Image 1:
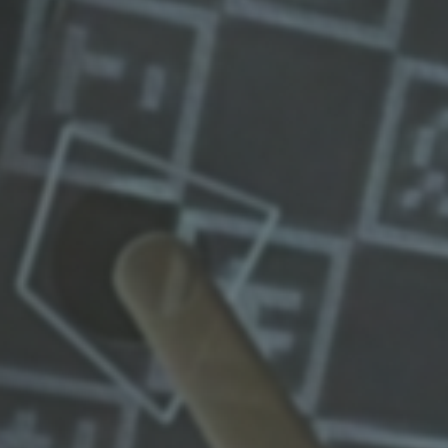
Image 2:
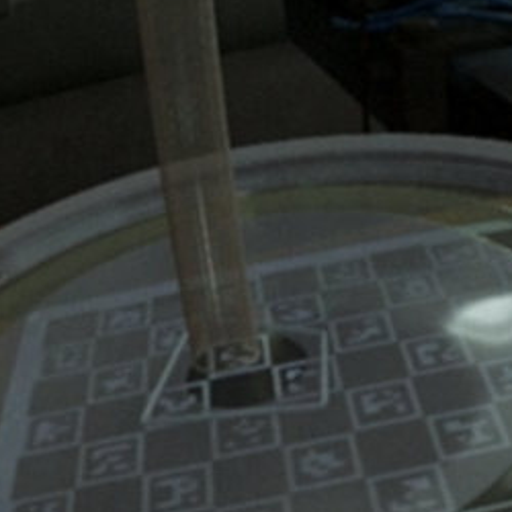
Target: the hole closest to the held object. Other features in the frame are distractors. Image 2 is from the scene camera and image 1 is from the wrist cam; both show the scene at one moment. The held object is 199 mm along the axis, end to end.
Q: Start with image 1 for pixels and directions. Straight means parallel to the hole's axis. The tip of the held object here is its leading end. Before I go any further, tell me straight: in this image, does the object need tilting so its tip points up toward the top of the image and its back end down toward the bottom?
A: No
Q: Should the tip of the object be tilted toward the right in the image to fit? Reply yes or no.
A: no
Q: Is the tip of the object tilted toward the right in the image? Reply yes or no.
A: yes
